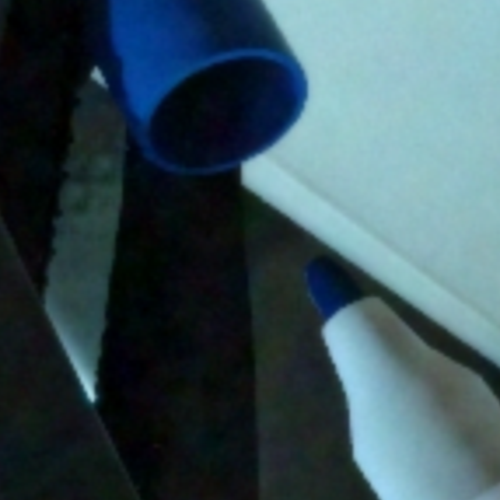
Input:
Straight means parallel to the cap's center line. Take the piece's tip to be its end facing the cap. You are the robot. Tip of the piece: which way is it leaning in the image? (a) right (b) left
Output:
b

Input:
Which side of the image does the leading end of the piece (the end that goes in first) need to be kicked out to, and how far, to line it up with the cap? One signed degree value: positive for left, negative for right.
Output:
-4°

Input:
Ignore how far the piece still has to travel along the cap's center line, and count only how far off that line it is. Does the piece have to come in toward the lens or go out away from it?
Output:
in

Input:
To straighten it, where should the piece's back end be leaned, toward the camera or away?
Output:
It should be leaned toward the camera.
